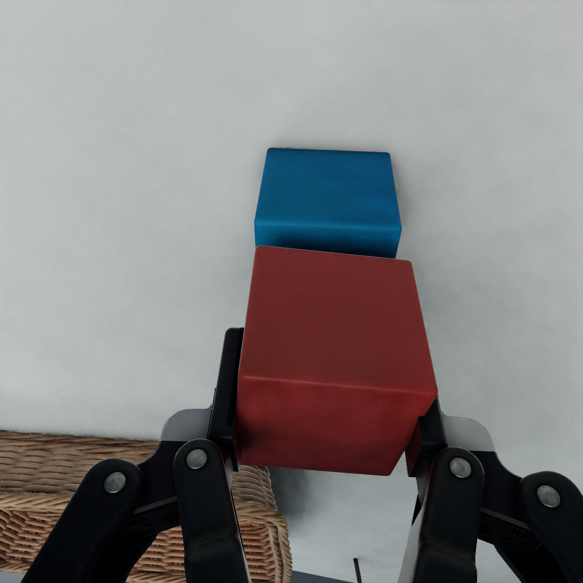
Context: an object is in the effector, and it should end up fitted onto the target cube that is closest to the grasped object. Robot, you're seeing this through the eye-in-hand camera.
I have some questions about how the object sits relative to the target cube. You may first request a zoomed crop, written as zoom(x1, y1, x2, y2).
zoom(180, 140, 520, 480)
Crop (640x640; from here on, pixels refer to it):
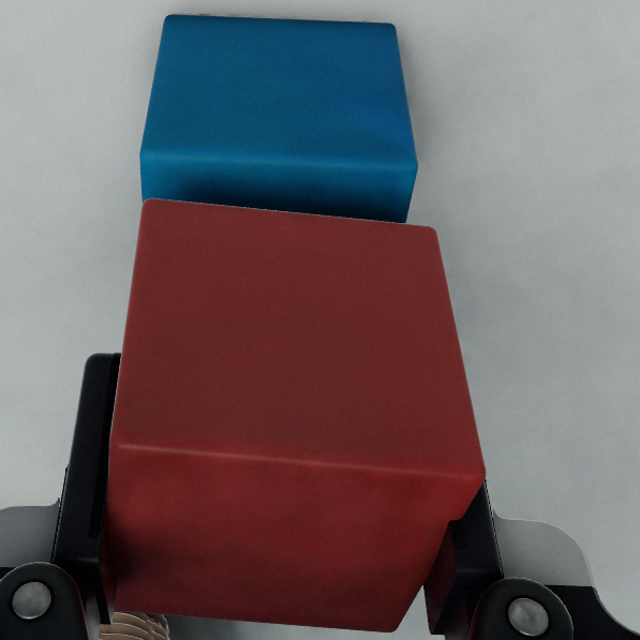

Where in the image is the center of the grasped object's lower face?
[270, 308]

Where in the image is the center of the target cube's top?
[270, 259]

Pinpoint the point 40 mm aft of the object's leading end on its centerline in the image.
[272, 498]

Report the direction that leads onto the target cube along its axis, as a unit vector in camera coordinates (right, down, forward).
[0.06, -0.72, 0.69]

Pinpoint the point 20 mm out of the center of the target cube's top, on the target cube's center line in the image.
[269, 337]

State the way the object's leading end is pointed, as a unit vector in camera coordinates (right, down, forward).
[0.04, -0.72, 0.70]

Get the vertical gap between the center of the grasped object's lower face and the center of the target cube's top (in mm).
13.5 mm

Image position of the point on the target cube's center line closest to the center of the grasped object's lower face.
[269, 310]

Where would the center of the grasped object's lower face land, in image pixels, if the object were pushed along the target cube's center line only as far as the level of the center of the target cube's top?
[270, 257]

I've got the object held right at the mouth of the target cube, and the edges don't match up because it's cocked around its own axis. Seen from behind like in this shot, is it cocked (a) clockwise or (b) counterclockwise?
a

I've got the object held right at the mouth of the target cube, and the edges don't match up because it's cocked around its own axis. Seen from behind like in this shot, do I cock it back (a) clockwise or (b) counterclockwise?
b

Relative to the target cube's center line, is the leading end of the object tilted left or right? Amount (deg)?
Left, 1 degree

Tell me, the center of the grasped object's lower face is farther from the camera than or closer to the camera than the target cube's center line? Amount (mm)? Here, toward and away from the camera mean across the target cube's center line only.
Closer, 0.6 mm
